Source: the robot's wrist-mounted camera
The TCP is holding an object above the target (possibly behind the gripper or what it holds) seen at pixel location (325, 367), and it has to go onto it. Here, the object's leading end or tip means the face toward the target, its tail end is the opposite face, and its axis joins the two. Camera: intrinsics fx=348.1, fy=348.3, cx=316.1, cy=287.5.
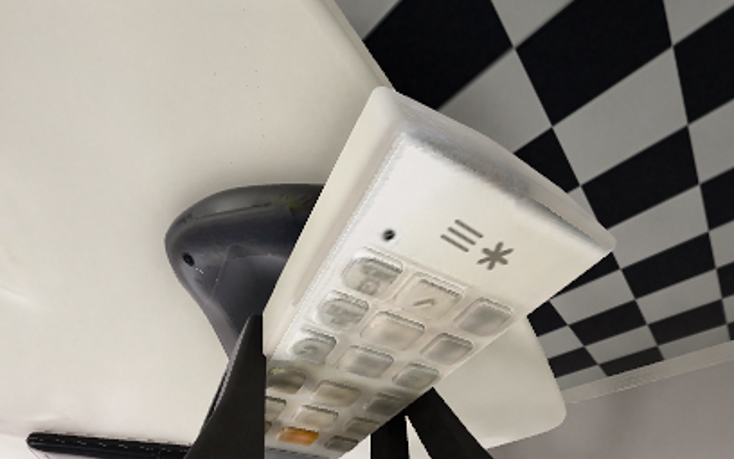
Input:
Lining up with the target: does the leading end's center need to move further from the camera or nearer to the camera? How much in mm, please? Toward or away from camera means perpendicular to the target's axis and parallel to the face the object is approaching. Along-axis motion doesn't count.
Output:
Further, 23.9 mm

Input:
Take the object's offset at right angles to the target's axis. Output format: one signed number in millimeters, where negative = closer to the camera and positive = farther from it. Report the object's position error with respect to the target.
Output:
-23.9

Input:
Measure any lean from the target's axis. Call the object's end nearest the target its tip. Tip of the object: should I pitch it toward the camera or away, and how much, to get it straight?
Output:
Toward, 4.3°

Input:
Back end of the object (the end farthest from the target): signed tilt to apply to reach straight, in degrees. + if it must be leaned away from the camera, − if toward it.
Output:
4.3°

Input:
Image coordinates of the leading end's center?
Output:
x=324, y=345

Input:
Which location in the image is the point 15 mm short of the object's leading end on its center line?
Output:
x=326, y=388

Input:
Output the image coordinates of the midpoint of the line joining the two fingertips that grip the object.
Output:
x=325, y=344

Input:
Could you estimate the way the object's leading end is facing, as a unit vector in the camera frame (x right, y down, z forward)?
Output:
[-0.02, -0.69, 0.73]

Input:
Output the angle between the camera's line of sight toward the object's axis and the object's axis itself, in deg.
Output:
52.9°

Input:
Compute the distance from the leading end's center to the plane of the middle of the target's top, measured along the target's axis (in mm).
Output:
5.9 mm

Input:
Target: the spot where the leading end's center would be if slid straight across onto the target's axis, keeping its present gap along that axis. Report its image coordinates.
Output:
x=325, y=381

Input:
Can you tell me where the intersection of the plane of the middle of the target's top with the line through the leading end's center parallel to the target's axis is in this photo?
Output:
x=324, y=329

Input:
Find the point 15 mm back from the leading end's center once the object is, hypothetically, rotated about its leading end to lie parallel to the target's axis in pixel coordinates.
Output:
x=325, y=391
